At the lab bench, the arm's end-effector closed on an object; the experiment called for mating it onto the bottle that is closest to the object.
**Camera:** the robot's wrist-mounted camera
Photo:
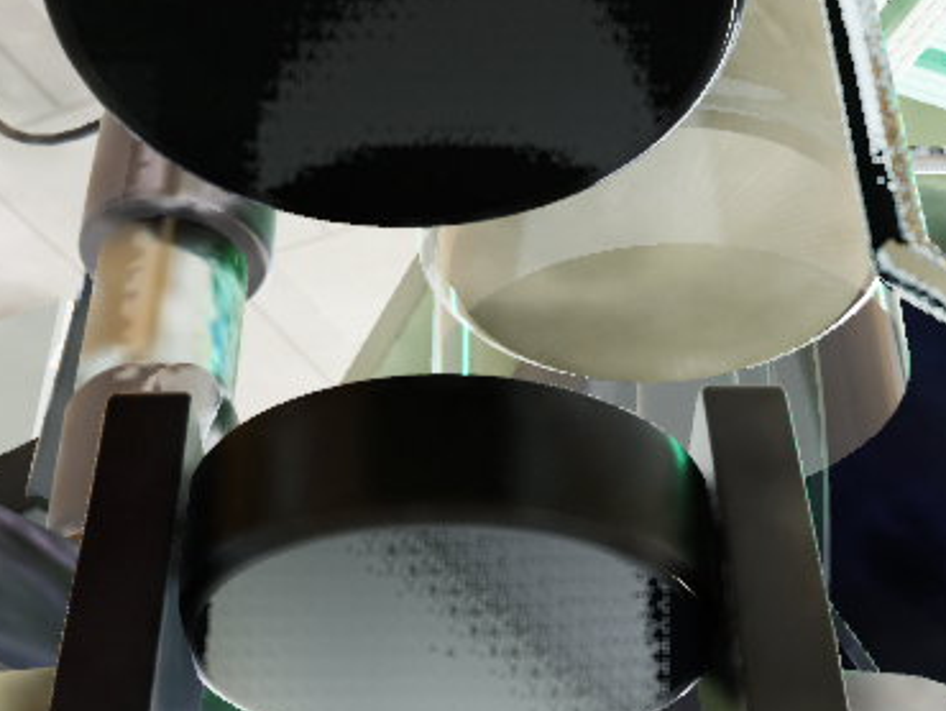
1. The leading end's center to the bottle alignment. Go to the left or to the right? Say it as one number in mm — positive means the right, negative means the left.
19.1

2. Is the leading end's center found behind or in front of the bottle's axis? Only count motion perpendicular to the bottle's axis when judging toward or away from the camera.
Behind

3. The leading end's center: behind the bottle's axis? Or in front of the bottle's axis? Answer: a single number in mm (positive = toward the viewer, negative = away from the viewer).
-7.6
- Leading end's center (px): (448, 518)
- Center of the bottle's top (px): (659, 269)
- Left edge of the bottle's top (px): (448, 274)
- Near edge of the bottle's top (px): (667, 126)
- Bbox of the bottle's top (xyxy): [451, 126, 871, 384]
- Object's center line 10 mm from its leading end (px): (447, 625)
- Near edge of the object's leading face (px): (428, 371)
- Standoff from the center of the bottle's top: 20.7 mm
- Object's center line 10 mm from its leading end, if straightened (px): (446, 625)
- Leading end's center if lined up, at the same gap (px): (675, 469)
